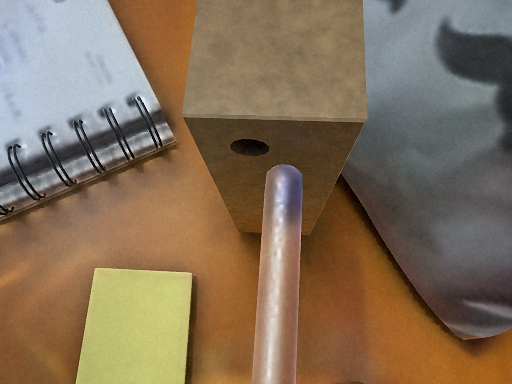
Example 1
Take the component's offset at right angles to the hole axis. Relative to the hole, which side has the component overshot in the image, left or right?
Right
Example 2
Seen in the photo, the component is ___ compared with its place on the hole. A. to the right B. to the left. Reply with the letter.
A
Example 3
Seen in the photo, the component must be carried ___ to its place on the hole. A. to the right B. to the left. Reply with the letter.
B
